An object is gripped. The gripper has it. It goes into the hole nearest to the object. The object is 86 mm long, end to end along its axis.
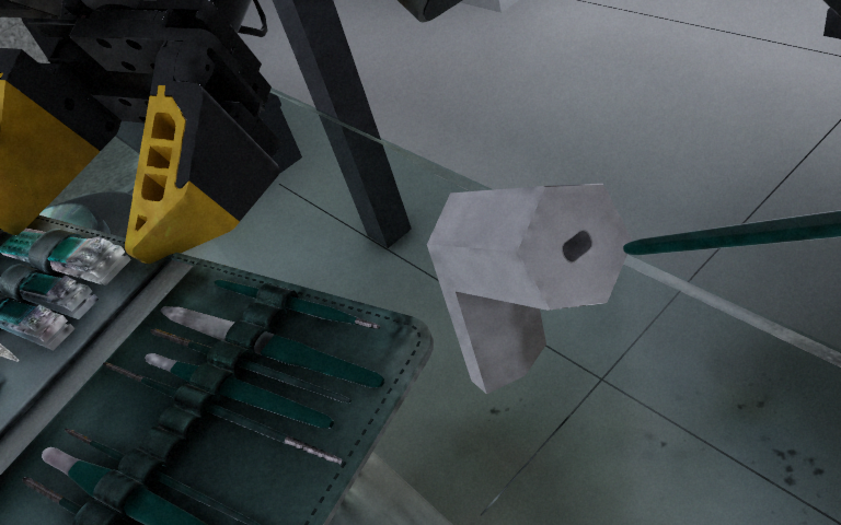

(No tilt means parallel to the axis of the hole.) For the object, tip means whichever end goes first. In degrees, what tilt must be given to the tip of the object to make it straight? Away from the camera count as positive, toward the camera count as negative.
+13°
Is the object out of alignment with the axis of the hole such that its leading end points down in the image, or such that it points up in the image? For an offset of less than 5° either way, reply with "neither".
down
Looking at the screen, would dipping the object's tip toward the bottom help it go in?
No
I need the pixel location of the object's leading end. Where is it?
[626, 248]
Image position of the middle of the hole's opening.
[577, 246]
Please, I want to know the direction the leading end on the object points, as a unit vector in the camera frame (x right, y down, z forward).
[-0.60, 0.08, 0.80]
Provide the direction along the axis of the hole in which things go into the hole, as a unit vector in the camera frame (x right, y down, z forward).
[-0.40, -0.05, 0.92]
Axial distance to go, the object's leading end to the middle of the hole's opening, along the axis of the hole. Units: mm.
14.6 mm
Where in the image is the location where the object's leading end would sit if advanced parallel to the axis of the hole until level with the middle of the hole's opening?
[577, 245]
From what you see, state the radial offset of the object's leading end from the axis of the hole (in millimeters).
0.2 mm
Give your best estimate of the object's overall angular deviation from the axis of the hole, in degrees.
15°
